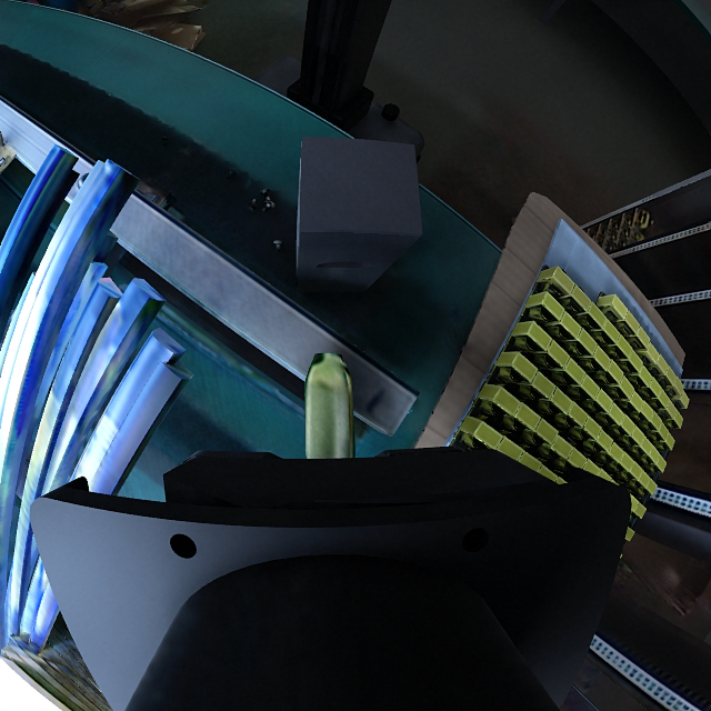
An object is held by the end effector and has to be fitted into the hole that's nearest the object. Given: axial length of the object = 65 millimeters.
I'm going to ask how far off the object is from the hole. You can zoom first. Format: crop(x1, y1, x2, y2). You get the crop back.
crop(140, 170, 490, 520)
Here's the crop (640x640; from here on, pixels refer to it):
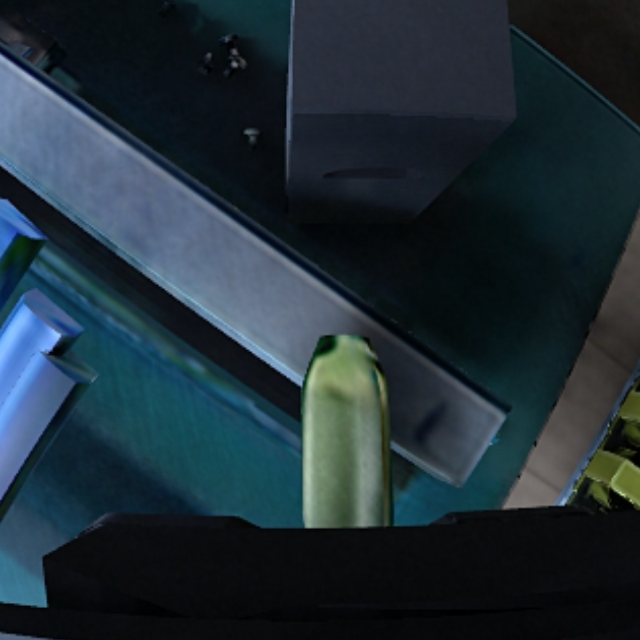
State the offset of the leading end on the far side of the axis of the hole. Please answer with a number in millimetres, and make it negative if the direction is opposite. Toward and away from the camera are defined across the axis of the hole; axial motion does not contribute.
-5.4
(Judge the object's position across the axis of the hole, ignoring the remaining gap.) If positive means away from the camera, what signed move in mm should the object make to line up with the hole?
+5.4 mm
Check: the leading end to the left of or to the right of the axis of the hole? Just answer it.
Left
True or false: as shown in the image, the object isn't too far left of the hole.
False
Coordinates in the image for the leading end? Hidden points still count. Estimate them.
x=344, y=335
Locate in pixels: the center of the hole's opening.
x=375, y=172
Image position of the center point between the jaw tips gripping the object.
x=348, y=578
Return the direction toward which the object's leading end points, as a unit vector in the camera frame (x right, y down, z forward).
[-0.01, -0.99, 0.10]
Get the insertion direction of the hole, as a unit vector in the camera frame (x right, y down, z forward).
[-0.02, -1.00, 0.02]
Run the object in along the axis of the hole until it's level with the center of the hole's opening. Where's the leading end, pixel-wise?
x=342, y=167
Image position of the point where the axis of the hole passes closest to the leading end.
x=378, y=335
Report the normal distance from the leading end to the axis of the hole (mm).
9.3
